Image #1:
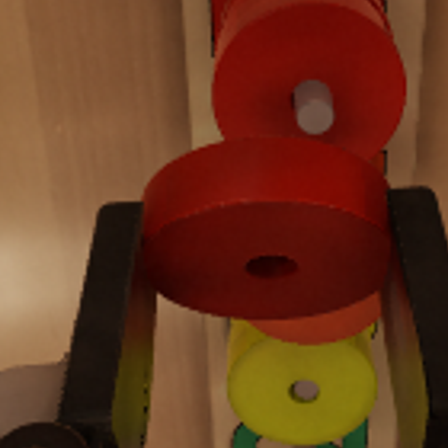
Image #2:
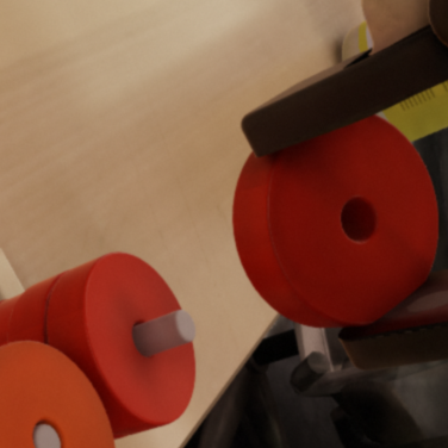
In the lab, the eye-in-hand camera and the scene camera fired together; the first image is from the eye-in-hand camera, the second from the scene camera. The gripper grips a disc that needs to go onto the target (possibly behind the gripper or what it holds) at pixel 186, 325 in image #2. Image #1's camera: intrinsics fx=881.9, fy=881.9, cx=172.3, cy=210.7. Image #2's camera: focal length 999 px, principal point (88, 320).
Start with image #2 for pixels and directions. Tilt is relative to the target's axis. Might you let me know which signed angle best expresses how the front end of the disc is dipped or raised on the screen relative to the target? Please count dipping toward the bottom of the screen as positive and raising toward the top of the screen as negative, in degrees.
-7°
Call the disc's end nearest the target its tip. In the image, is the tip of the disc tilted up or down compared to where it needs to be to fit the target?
up
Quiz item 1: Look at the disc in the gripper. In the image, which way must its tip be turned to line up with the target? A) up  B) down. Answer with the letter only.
B
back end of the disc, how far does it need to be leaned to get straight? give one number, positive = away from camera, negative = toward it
+29°
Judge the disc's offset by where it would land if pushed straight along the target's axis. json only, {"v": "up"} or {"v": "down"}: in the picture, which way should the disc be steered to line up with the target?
{"v": "down"}
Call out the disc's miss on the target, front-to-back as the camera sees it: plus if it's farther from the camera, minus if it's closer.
-2 mm
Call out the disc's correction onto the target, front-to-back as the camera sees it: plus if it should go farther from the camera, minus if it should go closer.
+2 mm
